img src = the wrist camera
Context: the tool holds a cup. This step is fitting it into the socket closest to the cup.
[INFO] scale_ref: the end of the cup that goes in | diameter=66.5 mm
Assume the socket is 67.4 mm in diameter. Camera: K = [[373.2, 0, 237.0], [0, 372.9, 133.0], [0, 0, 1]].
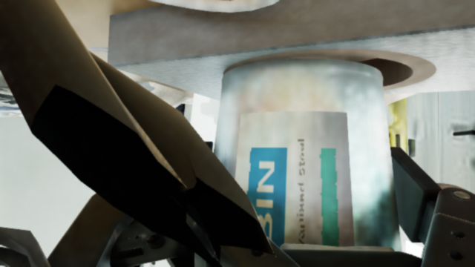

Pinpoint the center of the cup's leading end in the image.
[299, 79]
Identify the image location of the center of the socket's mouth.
[323, 77]
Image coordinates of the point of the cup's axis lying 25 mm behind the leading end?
[299, 139]
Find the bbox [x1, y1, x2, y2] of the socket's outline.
[242, 55, 413, 92]
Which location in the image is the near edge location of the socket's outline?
[326, 55]
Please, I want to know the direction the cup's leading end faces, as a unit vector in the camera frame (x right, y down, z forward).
[0.02, -1.00, 0.08]
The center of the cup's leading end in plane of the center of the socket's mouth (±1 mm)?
yes
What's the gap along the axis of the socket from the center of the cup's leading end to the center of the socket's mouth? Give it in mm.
0.7 mm
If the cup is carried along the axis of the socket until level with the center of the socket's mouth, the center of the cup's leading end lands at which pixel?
[299, 77]
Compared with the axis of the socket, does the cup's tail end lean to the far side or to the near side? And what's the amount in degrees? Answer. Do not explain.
1 degree to the near side
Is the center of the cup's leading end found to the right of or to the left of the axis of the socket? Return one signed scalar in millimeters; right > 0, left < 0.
-9.6
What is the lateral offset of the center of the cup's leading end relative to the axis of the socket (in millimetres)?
9.6
